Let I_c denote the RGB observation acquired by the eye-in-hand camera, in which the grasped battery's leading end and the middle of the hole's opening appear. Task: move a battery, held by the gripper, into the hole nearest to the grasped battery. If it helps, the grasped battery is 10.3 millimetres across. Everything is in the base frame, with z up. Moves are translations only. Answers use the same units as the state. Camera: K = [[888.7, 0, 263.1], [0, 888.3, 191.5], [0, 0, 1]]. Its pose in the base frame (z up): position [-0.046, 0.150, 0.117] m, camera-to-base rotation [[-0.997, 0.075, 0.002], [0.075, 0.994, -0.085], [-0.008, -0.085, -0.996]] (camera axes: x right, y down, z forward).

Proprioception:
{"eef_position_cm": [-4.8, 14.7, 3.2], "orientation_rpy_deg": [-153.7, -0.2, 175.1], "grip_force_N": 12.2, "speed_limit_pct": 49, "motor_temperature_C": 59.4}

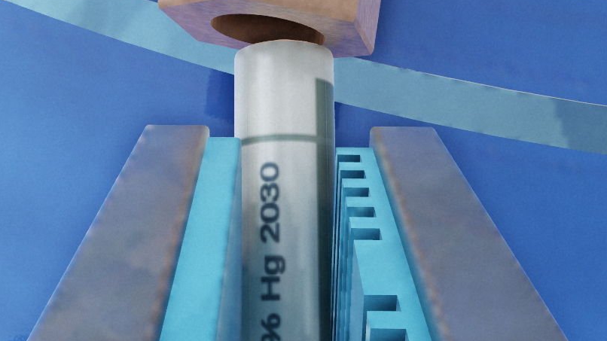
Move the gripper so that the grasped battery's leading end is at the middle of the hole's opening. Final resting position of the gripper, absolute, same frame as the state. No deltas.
[-4.6, 14.6, 3.4]
